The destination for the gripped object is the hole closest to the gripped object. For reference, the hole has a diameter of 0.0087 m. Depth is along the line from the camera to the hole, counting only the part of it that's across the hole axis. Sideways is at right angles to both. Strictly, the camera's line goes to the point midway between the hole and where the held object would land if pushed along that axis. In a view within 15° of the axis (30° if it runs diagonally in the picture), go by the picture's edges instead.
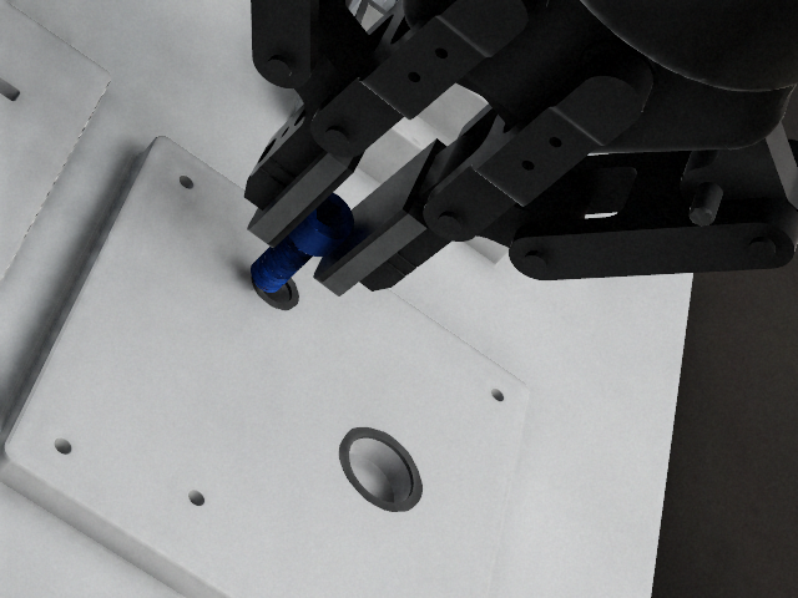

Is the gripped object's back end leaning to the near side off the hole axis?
yes

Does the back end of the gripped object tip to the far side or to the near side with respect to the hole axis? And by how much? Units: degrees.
near side, 8°

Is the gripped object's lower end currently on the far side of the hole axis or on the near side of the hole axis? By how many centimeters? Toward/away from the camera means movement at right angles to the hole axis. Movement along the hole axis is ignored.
near side, 0.52 cm

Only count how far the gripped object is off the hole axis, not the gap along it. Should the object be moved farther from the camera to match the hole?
Yes
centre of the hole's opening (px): (275, 287)
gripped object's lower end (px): (265, 276)
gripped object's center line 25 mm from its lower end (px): (322, 220)
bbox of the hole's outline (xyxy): [259, 271, 292, 303]
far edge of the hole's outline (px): (283, 278)
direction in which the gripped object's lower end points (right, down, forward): [-0.54, 0.48, 0.69]
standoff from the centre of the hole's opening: 0.42 cm
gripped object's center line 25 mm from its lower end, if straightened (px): (326, 210)
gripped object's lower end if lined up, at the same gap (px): (285, 276)
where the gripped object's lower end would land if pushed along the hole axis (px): (255, 287)
